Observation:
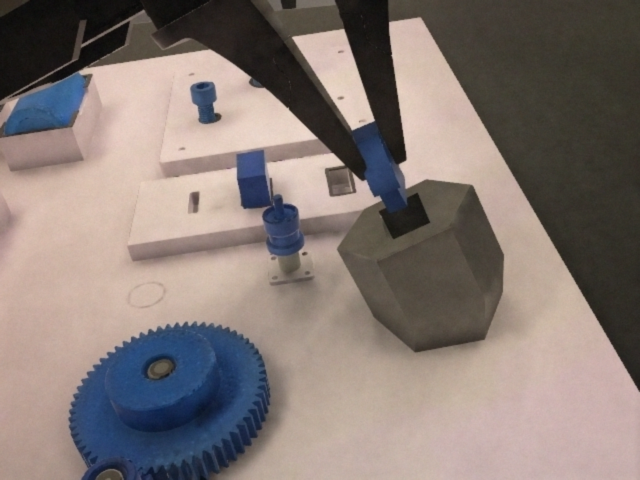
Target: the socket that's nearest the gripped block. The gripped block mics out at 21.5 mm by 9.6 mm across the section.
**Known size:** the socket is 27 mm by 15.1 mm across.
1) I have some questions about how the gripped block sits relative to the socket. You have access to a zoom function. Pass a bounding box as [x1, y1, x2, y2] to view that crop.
[320, 110, 490, 280]
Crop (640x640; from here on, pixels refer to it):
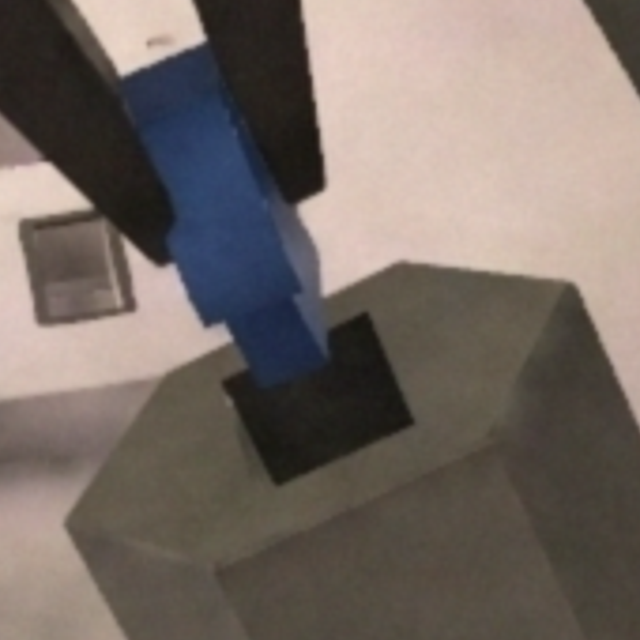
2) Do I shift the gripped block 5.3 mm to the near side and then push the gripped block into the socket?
Not yet. Swing the gripped block's back end 10° to the far side, pivoting on its leading end. Turn it 10° counterclockwise, as seen from its back end. Then make that move, and guide it straight in.
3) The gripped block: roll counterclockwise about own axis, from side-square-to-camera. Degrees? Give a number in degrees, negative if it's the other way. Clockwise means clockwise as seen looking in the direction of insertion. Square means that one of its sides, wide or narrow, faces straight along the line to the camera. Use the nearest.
-12
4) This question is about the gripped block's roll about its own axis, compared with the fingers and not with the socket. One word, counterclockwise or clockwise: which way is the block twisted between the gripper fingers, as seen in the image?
clockwise
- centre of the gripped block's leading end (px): [290, 319]
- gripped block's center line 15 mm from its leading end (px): [222, 189]
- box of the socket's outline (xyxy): [220, 311, 416, 499]
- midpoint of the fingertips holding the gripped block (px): [250, 213]
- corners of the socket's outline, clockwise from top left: [220, 380], [367, 311], [416, 423], [254, 499]
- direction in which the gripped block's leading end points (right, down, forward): [0.45, 0.72, 0.52]
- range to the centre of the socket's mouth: 25.0 cm
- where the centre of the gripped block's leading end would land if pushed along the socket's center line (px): [316, 373]
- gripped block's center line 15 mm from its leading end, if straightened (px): [219, 177]
